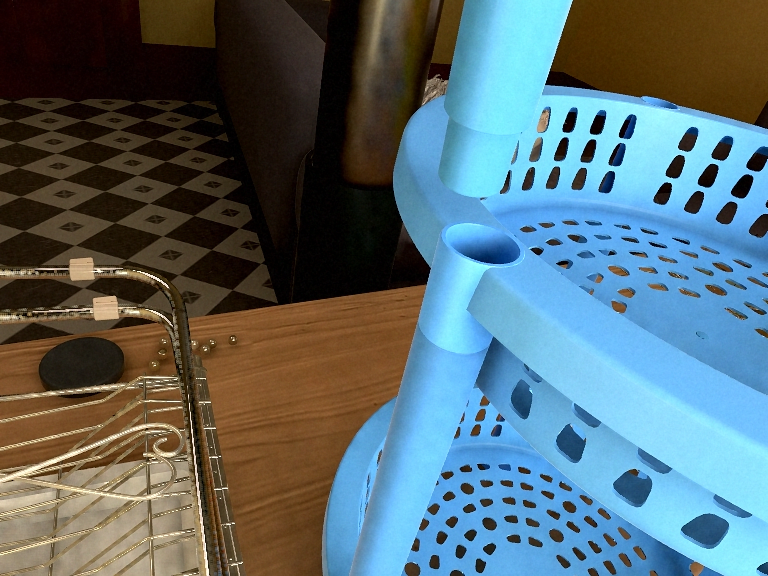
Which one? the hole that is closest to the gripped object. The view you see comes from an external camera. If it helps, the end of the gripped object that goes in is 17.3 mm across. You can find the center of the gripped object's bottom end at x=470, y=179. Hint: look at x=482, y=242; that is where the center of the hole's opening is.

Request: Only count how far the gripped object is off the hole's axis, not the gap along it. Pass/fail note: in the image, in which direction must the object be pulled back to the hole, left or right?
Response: Right
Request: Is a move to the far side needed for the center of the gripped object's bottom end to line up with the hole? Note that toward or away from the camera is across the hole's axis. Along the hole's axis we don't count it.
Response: No
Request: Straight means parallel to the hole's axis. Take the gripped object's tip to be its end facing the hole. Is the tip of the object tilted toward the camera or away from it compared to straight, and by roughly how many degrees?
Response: Away from the camera, 9°
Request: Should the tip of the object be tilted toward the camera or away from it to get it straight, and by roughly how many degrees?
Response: Toward the camera, 9°
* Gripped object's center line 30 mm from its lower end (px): x=500, y=63
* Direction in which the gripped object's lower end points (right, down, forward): [-0.12, 0.72, 0.68]
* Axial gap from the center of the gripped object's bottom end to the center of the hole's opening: 1.31 cm
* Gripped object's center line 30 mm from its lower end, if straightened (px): x=505, y=59
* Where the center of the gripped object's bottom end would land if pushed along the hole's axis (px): x=457, y=223
